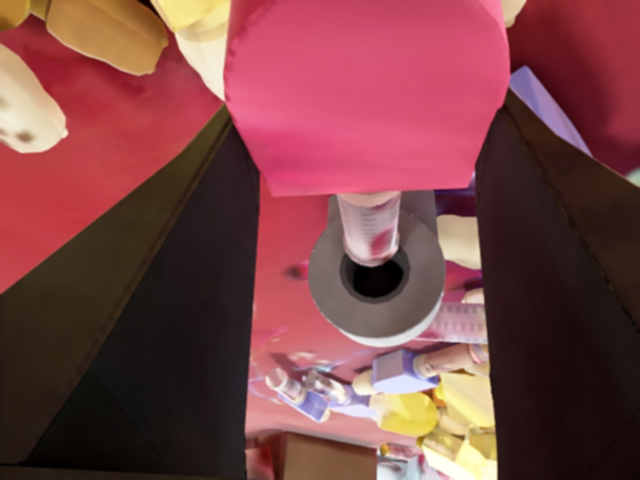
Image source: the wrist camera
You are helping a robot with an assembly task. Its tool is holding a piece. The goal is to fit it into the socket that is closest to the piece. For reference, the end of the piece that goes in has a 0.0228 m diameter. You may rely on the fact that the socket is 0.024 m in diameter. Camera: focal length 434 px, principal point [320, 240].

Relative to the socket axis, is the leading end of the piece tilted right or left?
Left

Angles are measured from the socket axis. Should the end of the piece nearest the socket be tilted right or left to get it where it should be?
right

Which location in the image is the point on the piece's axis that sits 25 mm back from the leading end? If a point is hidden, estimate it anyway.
[369, 217]

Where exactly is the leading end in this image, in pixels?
[371, 240]

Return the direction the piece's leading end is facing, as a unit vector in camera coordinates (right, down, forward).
[0.13, 0.34, 0.93]

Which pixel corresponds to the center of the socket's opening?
[374, 269]

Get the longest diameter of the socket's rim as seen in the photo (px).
59

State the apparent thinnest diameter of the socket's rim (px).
56

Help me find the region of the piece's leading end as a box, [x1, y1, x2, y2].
[343, 215, 399, 267]

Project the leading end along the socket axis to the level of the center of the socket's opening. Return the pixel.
[371, 242]

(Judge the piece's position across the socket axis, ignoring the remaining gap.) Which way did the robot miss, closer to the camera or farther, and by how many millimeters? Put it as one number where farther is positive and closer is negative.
+11.6 mm

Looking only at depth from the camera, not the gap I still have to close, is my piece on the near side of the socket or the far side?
It's on the far side.

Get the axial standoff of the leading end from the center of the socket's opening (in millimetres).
2.1
